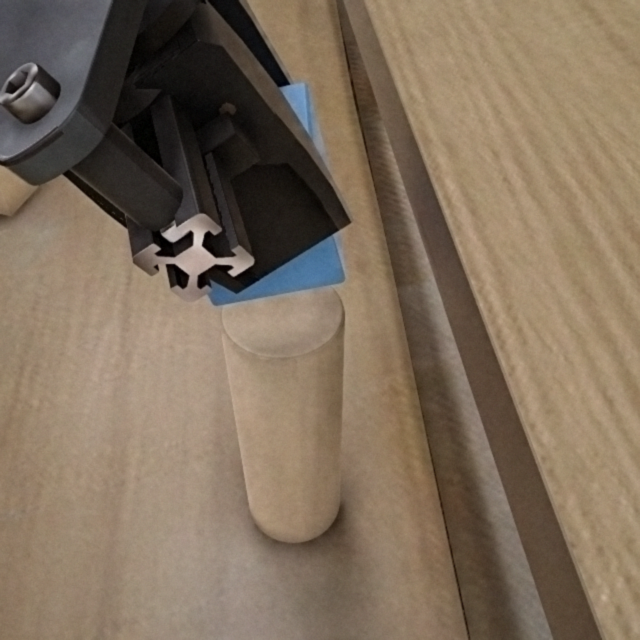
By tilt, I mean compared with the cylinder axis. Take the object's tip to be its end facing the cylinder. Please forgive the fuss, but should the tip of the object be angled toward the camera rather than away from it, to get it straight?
Yes
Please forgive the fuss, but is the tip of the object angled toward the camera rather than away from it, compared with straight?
No
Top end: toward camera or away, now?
toward
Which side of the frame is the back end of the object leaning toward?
Left
